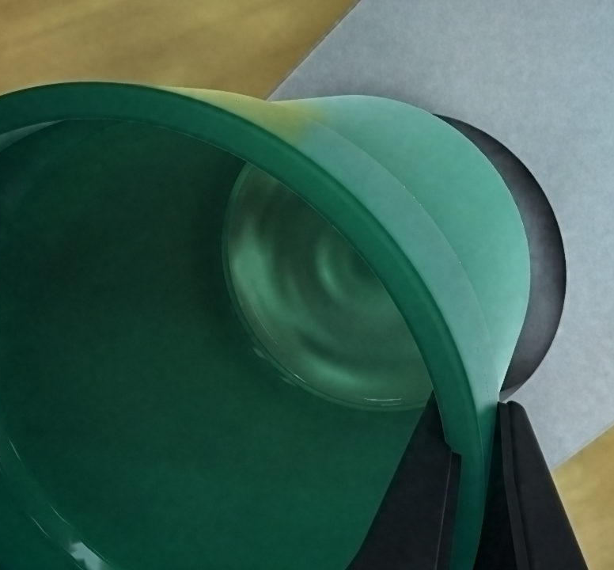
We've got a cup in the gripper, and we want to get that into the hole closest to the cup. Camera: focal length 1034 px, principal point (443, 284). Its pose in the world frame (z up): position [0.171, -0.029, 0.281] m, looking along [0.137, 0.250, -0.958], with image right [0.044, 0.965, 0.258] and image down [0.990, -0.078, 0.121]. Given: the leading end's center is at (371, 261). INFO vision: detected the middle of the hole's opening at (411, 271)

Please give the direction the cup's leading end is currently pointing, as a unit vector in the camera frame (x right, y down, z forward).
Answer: [0.26, -0.27, 0.93]
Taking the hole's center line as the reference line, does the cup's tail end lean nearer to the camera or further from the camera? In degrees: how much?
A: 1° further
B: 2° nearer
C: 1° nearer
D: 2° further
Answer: B
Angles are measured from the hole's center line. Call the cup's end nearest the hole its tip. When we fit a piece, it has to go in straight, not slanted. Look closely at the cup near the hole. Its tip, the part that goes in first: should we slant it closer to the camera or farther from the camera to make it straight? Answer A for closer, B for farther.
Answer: A
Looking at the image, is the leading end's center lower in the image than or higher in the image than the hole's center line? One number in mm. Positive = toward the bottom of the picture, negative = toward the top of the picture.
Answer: -4.3
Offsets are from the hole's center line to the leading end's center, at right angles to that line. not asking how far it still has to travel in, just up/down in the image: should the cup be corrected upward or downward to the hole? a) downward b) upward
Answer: a
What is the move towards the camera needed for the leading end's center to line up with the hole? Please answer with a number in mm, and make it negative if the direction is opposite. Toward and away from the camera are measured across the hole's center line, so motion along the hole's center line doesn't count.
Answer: -2.1
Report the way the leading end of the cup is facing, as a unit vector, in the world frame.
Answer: [-0.12, 0.50, -0.86]
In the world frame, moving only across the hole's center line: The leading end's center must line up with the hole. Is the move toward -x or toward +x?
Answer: +x
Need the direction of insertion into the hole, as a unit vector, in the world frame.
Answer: [0.00, 0.57, -0.82]
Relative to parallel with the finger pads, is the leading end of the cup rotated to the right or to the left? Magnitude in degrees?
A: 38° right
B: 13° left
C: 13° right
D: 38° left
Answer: C
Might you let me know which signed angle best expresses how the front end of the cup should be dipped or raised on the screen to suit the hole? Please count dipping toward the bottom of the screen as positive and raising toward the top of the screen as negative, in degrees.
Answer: +8°
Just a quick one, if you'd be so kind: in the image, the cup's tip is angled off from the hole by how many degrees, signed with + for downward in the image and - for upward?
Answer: -8°
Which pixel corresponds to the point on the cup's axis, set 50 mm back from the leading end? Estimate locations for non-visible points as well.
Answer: (248, 354)
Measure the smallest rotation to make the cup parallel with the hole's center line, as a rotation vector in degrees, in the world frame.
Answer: [4, -6, -4]
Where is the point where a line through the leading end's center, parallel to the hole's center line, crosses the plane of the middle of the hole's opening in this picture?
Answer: (413, 248)
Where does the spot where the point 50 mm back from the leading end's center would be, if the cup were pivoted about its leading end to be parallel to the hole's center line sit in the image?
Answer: (218, 308)
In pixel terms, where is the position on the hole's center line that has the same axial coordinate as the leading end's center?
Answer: (368, 287)
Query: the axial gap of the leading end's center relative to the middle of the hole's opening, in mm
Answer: 21.0 mm
